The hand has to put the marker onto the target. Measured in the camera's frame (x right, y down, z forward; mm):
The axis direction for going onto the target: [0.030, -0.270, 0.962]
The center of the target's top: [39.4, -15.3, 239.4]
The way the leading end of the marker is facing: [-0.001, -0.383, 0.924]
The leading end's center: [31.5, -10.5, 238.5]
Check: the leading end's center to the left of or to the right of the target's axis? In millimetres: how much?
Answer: left, 7.8 mm
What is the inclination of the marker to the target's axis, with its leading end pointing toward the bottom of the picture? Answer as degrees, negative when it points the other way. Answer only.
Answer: -7
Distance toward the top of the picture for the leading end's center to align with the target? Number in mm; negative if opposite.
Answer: 4.4
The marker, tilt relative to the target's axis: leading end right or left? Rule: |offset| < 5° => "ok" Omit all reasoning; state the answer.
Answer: ok
